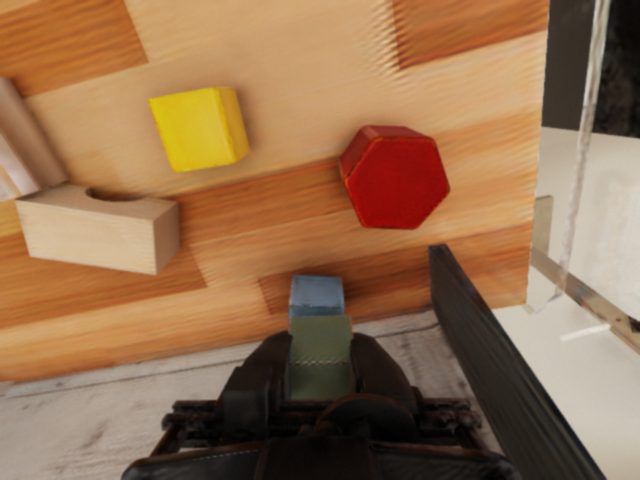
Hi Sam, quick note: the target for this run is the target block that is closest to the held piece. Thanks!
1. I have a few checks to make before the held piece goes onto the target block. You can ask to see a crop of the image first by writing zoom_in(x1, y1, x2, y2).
zoom_in(270, 290, 440, 460)
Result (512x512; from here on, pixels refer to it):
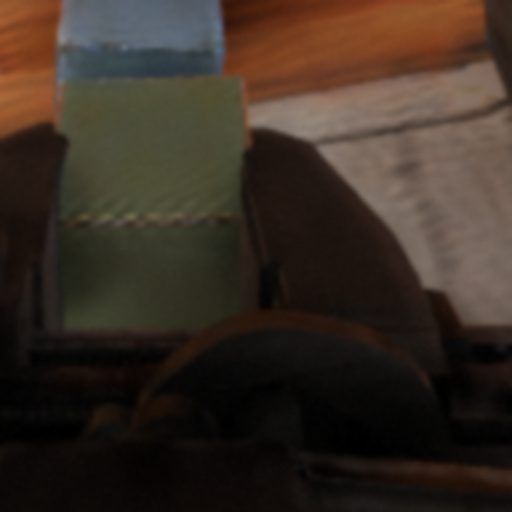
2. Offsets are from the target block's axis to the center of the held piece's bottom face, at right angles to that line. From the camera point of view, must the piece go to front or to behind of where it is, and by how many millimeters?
To behind, 2 mm
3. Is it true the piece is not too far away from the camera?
Yes
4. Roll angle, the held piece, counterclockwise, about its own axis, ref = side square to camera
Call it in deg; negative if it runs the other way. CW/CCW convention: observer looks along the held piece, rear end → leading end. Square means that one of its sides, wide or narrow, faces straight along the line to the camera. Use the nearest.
+4
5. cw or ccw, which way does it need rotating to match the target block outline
cw
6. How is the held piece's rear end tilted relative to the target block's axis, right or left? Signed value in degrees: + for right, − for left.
0
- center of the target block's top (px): (135, 113)
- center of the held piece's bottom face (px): (155, 144)
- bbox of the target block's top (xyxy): [52, 42, 225, 179]
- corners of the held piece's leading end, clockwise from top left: (59, 78), (243, 72), (244, 206), (75, 210)
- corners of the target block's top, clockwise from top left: (54, 42), (225, 51), (210, 179), (52, 170)
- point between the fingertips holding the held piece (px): (153, 198)
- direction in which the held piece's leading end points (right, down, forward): [0.02, -0.43, 0.90]
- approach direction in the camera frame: [0.01, -0.44, 0.90]
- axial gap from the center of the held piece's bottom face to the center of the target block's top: 10 mm
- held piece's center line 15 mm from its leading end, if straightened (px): (155, 215)
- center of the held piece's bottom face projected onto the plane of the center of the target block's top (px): (156, 104)
